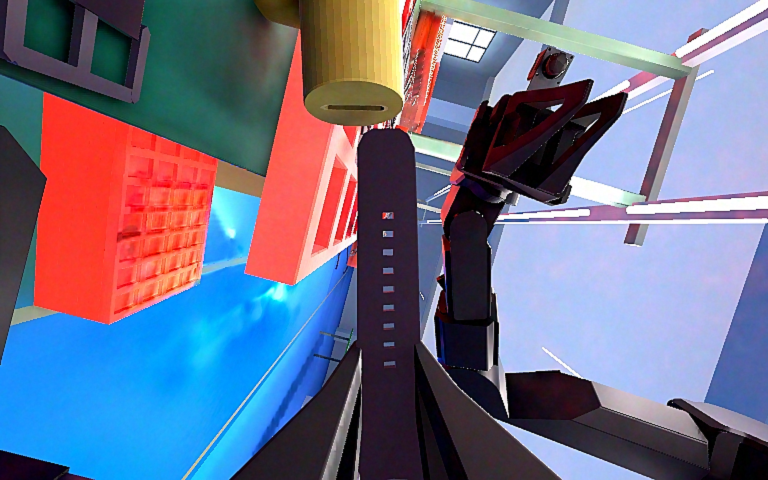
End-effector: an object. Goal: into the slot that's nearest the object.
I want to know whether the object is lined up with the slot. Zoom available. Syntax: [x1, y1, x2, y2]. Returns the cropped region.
[200, 40, 560, 400]
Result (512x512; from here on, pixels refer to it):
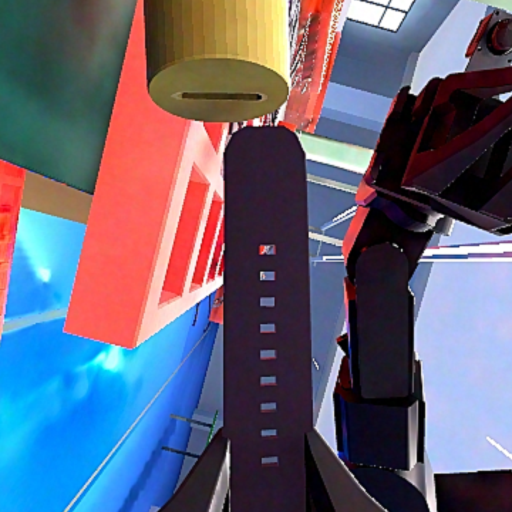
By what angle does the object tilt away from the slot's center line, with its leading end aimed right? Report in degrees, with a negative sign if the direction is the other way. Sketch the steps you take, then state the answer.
Leading end at (264, 127)
50 mm back along its center line: (271, 330)
If it were straight, that would be at (272, 330)
The difference has a component of 1.3 px left
At about 4.05 px/mm, that's 1.3 / 4.05 = 0.3 mm
Its rear end leans asin(0.3 / 50) = 0° that way
Answer: 0
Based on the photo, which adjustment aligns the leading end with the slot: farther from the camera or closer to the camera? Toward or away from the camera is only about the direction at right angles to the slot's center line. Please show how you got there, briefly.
Leading end at (264, 127), slot at (220, 96)
Gap along the axis ≈ 10.7 mm
Pushed straight in, it lands at (262, 83)
Its miss has a component of 11.9 px closer to the camera
Scale that way ≈ 1.88 px/mm
Offset = 11.9 / 1.88 = 6.3 mm
Answer: farther
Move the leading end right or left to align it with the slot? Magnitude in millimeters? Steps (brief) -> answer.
Leading end at (264, 127), slot at (220, 96)
Gap along the axis ≈ 10.7 mm
Pushed straight in, it lands at (262, 83)
Its miss has a component of 42.9 px right
Scale that way ≈ 3.96 px/mm
Offset = 42.9 / 3.96 = 10.8 mm
Answer: left, 10.8 mm
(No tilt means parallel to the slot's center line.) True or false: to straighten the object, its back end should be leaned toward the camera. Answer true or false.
false
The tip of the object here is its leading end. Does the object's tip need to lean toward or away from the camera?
It needs to lean toward the camera.
